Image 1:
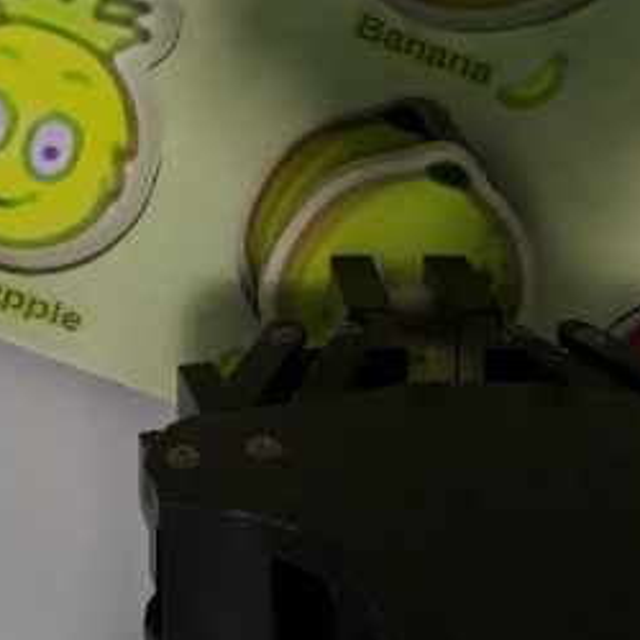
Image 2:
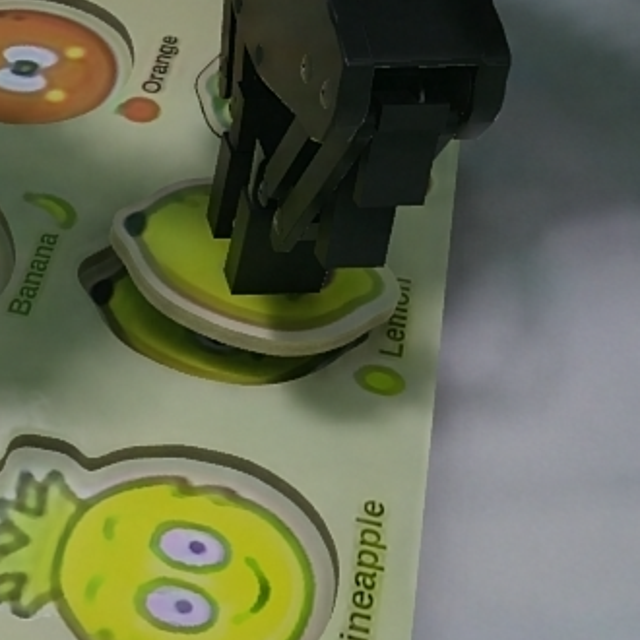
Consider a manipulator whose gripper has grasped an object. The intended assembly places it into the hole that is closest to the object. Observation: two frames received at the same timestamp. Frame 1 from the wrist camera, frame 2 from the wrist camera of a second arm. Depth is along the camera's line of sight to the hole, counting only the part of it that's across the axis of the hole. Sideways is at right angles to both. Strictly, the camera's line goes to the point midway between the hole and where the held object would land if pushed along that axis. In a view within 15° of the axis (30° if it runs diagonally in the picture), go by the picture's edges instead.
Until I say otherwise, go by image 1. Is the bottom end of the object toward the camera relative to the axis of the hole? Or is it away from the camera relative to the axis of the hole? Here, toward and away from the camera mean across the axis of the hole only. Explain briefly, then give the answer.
Image 1: leading end at (393, 284), hole at (373, 246)
Image 2: leading end at (251, 268), hole at (223, 294)
Let g be the gap along the axis, d the offset away from image 1's camera, and s the offset to the right in image 1
s ≈ -0.1 mm
In image 1 it looks 7.4 mm out along the axis: 0.42 g + 0.91 d = 7.4
In image 2 it looks 6.1 mm out along the axis: 0.76 g + 0.49 d + 0.44 s = 6.1
Solving: g = 4.0 mm, d = 6.3 mm
Answer: Away

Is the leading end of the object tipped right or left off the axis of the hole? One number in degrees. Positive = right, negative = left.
3

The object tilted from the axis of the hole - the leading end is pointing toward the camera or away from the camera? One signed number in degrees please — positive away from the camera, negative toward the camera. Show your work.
Leading end at (393, 284)
10 mm back along its center line: (405, 313)
If it were straight, that would be at (406, 309)
The difference has a component of 3.7 px away from the camera
At about 5.51 px/mm, that's 3.7 / 5.51 = 0.7 mm
Its tail end leans asin(0.7 / 10) = 4° that way, so its leading end points toward the camera
Answer: -4

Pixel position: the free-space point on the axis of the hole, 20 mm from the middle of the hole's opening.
(398, 293)

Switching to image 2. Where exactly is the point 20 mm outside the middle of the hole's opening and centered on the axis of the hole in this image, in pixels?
(240, 216)

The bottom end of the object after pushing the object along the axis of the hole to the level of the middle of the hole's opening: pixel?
(247, 284)

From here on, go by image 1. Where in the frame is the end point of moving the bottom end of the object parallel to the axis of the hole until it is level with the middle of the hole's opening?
(387, 274)
